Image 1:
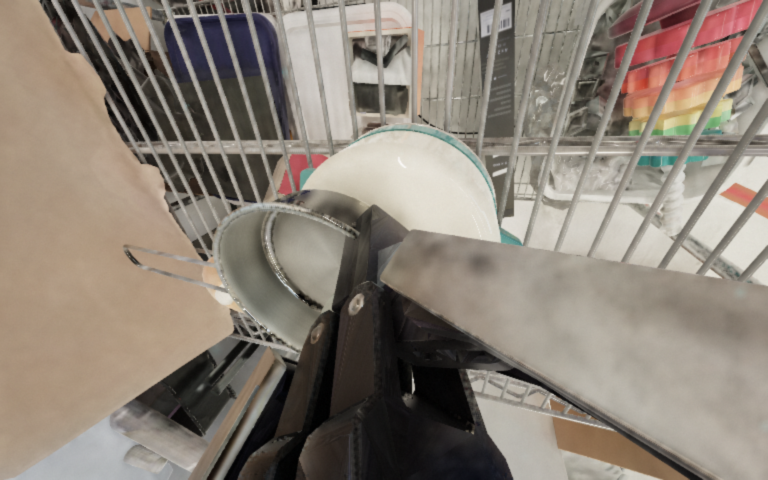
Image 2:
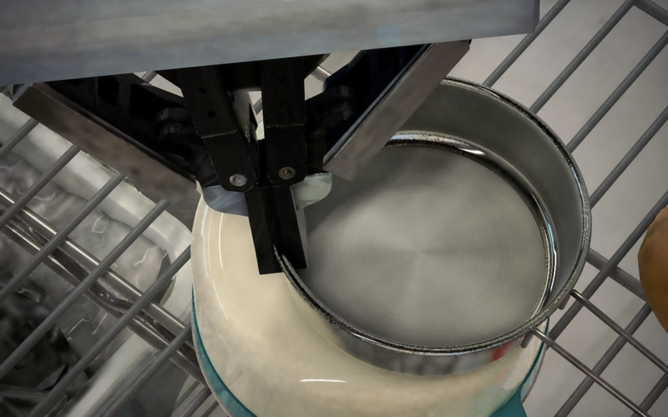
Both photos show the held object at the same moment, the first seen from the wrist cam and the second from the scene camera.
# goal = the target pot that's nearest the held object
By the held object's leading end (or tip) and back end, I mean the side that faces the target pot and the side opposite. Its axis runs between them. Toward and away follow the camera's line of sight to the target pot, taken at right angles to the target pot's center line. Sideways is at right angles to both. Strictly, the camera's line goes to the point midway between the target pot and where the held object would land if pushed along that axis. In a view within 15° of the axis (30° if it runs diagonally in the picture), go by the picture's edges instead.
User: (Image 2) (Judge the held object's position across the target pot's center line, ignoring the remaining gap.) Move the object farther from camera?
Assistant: Yes
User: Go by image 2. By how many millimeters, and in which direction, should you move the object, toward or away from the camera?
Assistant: 15 mm away from the camera
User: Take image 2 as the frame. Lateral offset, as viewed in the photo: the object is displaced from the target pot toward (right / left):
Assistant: Right
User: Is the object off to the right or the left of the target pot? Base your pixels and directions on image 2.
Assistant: It's off to the right.
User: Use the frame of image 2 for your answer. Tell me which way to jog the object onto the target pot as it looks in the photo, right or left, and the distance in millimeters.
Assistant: Left, 15 millimeters
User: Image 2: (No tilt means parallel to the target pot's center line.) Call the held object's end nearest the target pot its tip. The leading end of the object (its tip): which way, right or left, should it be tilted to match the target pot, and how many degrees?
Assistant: Right, 3°
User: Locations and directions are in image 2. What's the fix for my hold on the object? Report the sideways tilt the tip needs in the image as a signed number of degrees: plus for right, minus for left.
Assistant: 3°
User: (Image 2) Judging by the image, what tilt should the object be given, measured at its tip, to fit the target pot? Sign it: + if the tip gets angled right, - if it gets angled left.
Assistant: 3°
